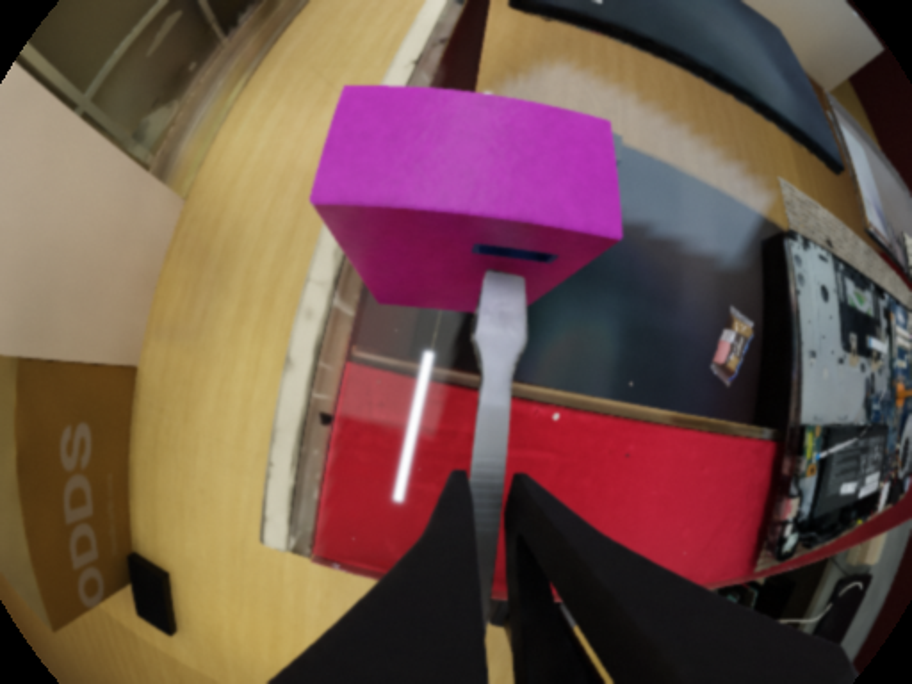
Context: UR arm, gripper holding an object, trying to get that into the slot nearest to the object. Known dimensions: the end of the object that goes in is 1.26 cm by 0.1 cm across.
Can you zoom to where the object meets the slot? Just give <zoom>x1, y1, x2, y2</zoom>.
<zoom>400, 170, 680, 450</zoom>
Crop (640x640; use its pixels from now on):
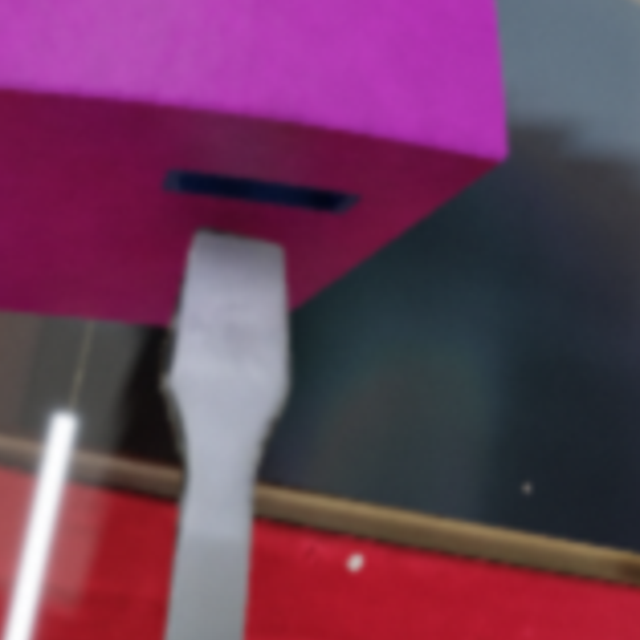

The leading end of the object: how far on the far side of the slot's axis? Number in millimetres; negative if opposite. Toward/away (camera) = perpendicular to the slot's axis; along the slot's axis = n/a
6.5

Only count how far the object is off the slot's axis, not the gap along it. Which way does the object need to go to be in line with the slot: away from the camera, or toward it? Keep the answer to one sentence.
It needs to go toward the camera.

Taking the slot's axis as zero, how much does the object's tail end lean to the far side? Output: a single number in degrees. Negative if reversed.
-1

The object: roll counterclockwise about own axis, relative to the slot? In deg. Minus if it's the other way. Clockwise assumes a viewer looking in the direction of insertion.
2
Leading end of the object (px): (238, 230)
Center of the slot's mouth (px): (261, 191)
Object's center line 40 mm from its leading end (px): (210, 599)
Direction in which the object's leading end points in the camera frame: [0.09, -0.99, 0.11]
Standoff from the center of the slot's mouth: 2.3 mm
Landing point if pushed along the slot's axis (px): (239, 210)
